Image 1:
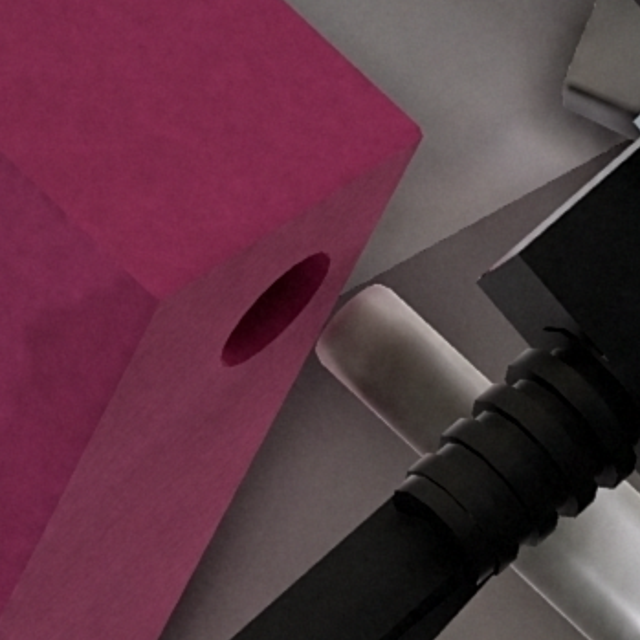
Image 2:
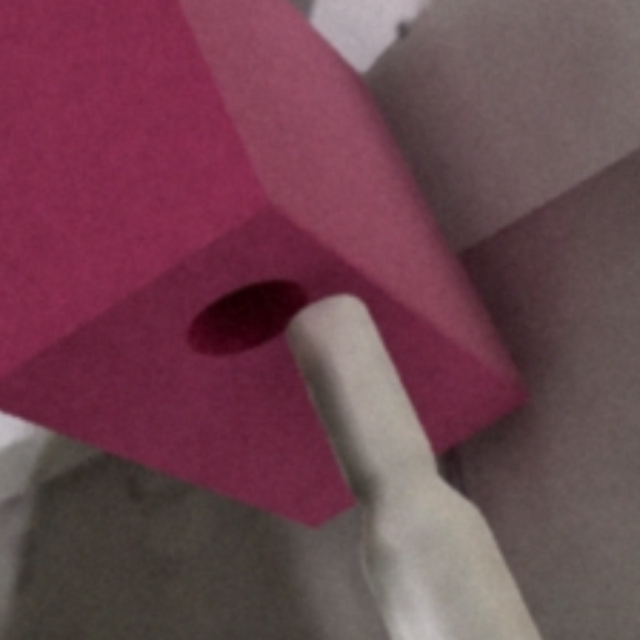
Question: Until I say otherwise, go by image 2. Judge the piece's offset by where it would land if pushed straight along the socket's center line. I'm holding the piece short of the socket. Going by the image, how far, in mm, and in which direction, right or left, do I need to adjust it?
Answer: 5 mm, left
